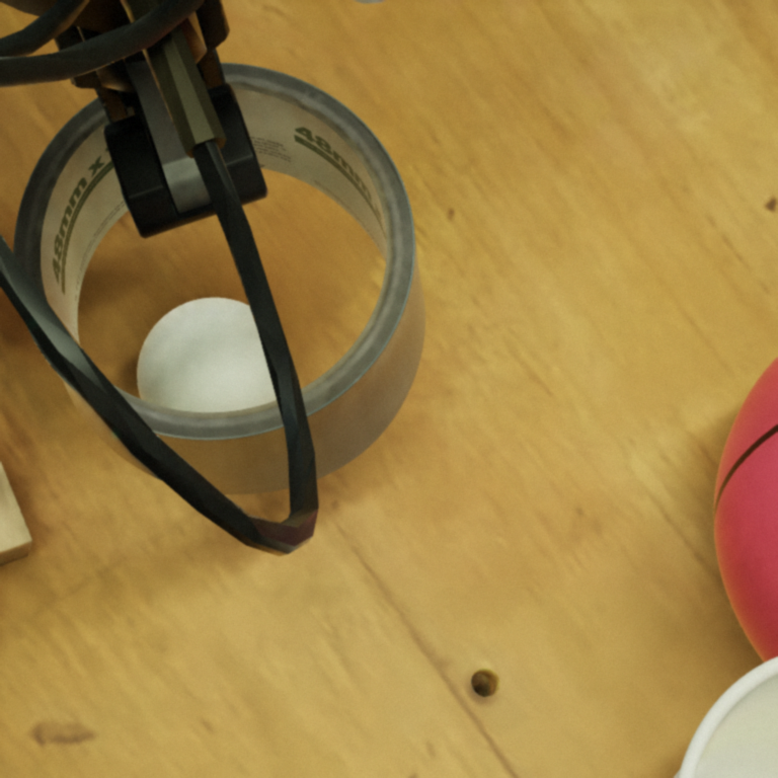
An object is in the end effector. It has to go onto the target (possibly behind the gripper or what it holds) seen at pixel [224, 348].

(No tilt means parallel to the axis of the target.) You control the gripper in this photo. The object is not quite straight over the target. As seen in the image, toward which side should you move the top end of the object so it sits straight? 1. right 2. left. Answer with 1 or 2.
1
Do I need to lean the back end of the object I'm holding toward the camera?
No.
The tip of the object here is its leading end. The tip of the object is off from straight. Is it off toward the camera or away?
away
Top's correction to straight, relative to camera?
7° away from the camera.
